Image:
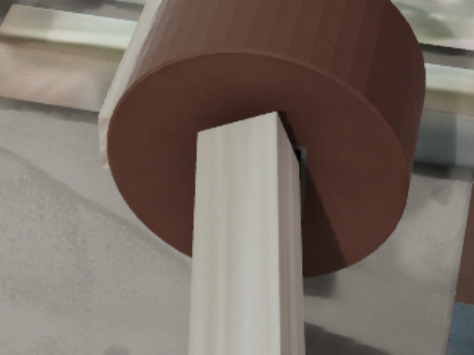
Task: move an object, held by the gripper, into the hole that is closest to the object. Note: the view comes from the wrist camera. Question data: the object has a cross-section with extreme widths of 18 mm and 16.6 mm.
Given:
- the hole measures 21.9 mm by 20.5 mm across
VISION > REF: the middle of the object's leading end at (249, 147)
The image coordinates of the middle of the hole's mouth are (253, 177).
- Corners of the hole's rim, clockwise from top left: (205, 137), (301, 150), (298, 215), (208, 202)
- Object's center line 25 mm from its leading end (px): (248, 234)
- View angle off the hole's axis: 45°
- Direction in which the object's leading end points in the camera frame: [0.04, -0.82, 0.57]
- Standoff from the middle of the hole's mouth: 6.4 mm
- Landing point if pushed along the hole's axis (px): (254, 128)
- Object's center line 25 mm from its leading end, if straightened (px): (224, 229)
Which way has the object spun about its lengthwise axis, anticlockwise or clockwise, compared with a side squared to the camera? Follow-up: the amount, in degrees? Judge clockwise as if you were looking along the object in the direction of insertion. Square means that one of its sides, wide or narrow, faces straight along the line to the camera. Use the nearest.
19° anticlockwise
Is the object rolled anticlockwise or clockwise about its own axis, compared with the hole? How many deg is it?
18° anticlockwise
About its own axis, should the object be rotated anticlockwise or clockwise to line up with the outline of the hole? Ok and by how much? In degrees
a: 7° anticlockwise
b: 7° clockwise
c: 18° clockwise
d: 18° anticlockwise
c
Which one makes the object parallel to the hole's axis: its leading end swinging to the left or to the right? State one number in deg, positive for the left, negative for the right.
-12
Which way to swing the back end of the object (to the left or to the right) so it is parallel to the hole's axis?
Left
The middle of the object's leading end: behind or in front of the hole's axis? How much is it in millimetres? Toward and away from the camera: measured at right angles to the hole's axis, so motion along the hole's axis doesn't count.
14.6 mm in front
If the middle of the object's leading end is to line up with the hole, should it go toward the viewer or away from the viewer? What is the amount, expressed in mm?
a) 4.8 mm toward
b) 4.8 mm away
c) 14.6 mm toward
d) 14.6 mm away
d
